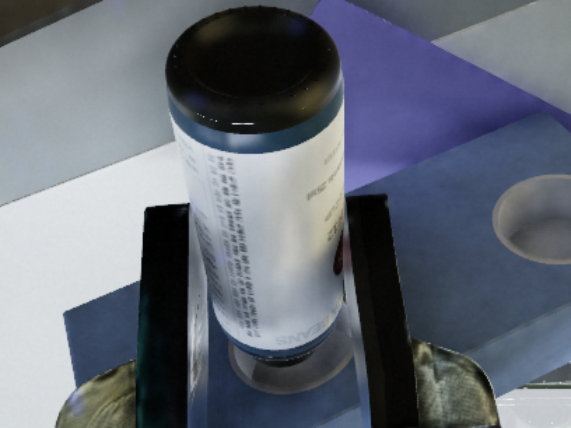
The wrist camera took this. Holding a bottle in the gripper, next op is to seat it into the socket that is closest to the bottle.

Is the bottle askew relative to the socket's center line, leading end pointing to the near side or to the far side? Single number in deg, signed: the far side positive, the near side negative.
10
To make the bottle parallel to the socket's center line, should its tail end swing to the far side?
Yes
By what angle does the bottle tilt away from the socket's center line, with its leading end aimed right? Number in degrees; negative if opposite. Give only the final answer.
-8
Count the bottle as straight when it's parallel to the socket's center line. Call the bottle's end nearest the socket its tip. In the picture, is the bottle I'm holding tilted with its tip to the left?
Yes
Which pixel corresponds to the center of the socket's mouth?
(294, 335)
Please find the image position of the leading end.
(282, 331)
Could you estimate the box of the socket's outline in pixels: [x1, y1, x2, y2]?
[234, 287, 354, 388]
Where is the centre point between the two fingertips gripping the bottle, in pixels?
(272, 222)
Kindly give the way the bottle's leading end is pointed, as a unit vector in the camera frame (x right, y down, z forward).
[-0.02, 0.65, 0.76]
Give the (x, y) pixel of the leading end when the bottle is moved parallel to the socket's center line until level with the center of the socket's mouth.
(285, 340)
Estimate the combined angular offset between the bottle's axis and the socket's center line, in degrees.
12
